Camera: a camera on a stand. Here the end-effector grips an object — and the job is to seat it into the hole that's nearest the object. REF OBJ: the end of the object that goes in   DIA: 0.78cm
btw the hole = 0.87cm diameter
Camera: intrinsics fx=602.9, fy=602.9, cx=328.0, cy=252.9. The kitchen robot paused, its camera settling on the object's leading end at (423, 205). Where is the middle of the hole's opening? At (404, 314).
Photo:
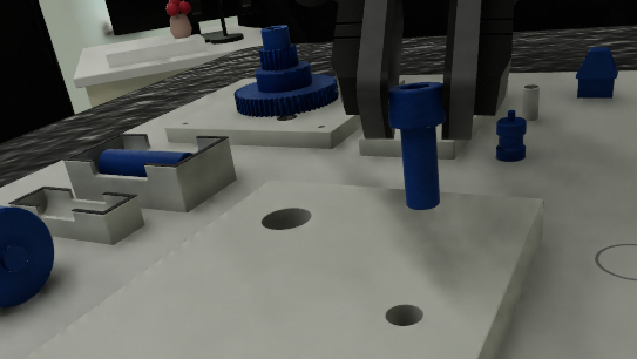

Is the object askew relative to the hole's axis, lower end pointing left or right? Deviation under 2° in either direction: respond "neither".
neither
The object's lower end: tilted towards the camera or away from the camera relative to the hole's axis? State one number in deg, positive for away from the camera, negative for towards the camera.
-5
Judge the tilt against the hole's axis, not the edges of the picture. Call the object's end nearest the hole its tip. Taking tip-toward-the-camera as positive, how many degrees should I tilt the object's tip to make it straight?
-5 degrees
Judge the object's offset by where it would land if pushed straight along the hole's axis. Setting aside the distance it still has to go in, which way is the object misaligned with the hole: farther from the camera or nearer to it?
Farther
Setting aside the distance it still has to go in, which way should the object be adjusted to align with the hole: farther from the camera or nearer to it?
Nearer
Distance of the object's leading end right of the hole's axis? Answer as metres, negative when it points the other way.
0.0060
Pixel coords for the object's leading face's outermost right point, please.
(440, 203)
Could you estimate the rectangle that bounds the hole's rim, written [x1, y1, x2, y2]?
[386, 304, 422, 325]
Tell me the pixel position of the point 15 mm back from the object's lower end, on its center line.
(418, 140)
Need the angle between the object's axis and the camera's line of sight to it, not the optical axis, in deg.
71
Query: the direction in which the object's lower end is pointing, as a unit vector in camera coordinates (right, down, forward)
[0.12, 0.92, 0.38]
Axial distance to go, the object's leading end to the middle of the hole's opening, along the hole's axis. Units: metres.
0.0248 m
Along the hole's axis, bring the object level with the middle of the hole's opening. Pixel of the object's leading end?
(427, 295)
